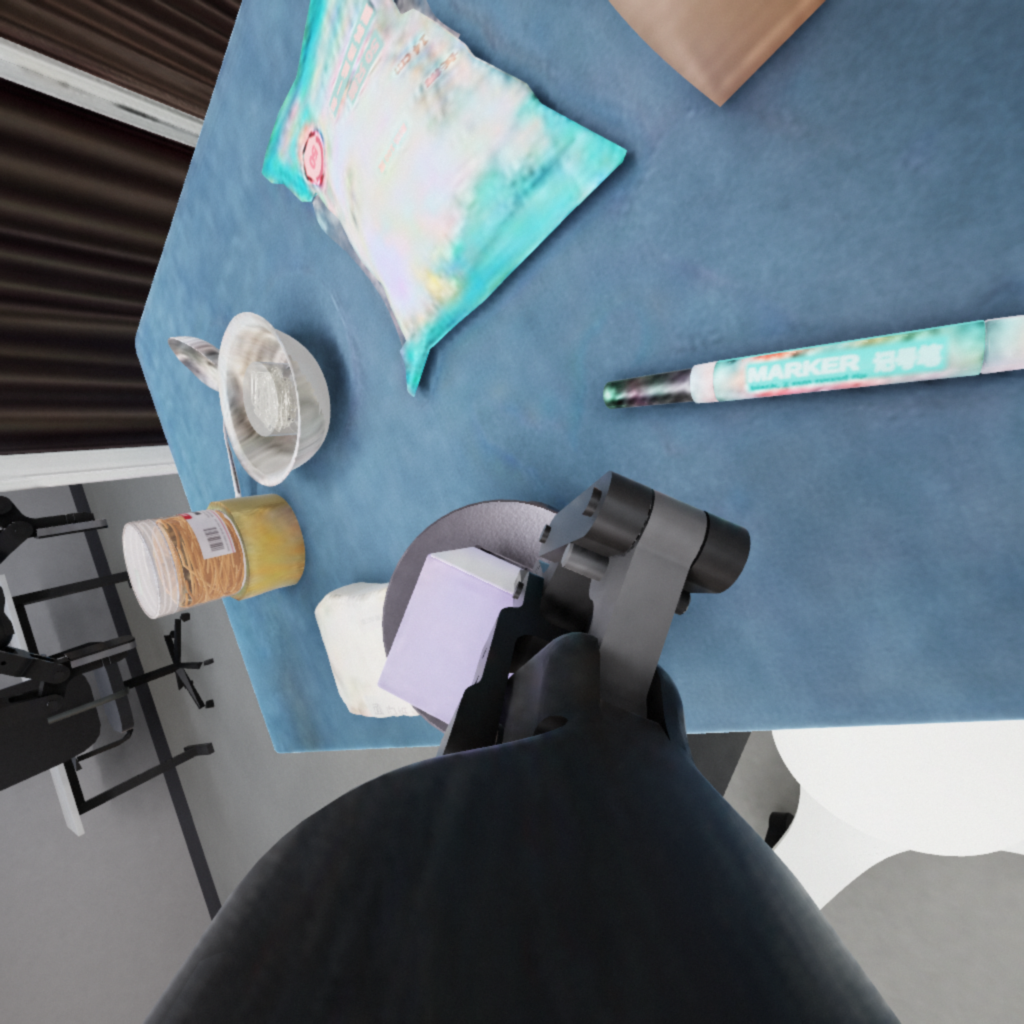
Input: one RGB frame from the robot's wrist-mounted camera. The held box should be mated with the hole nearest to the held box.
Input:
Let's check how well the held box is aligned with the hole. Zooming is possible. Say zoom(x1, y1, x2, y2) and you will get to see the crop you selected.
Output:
zoom(370, 460, 650, 740)
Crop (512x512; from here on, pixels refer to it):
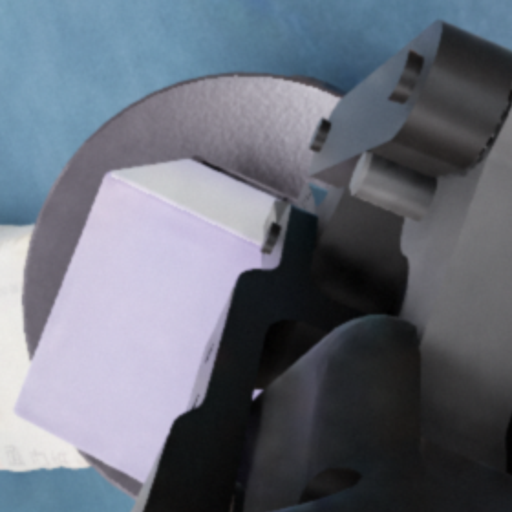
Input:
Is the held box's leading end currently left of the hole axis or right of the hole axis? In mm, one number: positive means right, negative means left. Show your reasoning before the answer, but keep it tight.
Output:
Leading end at (238, 296), hole at (242, 291)
Gap along the axis ≈ 9.3 mm
Pushed straight in, it lands at (241, 293)
Its miss has a component of 1.3 px left
Scale that way ≈ 3.95 px/mm
Offset = 1.3 / 3.95 = 0.3 mm
Answer: -0.3
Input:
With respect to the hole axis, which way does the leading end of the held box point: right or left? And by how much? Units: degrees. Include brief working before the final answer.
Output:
Leading end at (238, 296)
50 mm back along its center line: (171, 351)
If it were straight, that would be at (222, 315)
The difference has a component of 51.3 px left
At about 5.37 px/mm, that's 51.3 / 5.37 = 9.6 mm
Its back end leans asin(9.6 / 50) = 11° that way, so its leading end points right
Answer: Right, 11°
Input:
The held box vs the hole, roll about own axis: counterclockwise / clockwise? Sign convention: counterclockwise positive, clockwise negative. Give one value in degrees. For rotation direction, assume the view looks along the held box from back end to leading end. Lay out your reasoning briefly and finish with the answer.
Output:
Across its leading end, its midline runs from (148, 252) to (334, 342)
Matched to the hole, that would run from (148, 252) to (334, 343)
So it's rolled about 0°
Answer: 0
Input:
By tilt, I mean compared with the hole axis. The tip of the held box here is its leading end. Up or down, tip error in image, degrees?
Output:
Up 8°
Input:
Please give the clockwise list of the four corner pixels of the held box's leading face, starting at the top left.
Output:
(187, 156), (376, 243), (292, 440), (110, 345)
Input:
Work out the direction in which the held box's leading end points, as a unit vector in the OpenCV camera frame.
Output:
[0.23, 0.02, 0.97]
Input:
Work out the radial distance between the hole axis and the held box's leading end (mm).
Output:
0.7 mm
